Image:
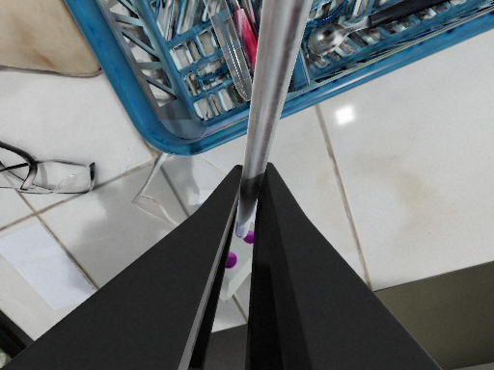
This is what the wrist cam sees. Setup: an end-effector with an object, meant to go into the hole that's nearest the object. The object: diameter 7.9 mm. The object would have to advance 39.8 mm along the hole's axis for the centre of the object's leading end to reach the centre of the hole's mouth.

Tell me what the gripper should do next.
Swing the object's tail end 12° further from the camera, pivoting on its leading end. Move the object 6 mm to the left. Then slide it straight in.
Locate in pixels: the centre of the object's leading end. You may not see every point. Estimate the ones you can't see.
(241, 232)
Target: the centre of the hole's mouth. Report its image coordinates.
(228, 259)
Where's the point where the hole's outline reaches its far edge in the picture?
(230, 252)
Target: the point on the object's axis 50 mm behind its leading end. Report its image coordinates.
(250, 186)
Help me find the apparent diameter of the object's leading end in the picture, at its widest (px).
12 px
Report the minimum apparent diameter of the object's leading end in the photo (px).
12 px
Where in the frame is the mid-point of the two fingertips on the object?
(252, 174)
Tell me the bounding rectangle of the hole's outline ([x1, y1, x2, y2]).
[220, 252, 236, 267]
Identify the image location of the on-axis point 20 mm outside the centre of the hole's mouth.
(230, 247)
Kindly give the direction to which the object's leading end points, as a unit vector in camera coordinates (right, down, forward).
[-0.10, 0.59, 0.80]
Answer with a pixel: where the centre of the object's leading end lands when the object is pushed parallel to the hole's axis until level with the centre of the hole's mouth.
(236, 260)
